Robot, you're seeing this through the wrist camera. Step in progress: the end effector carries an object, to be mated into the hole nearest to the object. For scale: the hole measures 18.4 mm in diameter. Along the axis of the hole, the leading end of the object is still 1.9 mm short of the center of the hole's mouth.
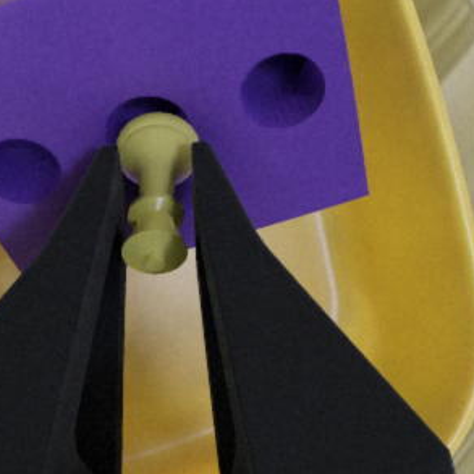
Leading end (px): (158, 145)
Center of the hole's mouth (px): (147, 133)
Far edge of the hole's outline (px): (150, 167)
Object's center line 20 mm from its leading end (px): (158, 209)
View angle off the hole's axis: 35 degrees
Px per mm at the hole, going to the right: 4.7
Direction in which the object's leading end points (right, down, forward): [-0.05, -0.59, 0.81]
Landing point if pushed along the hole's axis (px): (157, 139)
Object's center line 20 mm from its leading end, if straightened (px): (164, 208)
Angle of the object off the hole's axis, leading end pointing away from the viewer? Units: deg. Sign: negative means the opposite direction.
0
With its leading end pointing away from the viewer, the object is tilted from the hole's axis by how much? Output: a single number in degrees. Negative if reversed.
0
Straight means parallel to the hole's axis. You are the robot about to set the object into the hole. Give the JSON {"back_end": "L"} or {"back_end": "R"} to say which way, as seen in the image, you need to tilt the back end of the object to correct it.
{"back_end": "R"}
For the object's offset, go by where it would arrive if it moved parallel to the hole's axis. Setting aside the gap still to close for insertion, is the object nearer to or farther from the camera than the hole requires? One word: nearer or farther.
farther
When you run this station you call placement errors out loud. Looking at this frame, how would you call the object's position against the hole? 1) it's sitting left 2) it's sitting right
2
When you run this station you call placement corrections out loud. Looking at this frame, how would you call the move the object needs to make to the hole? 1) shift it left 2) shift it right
1
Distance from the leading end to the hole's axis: 2.8 mm
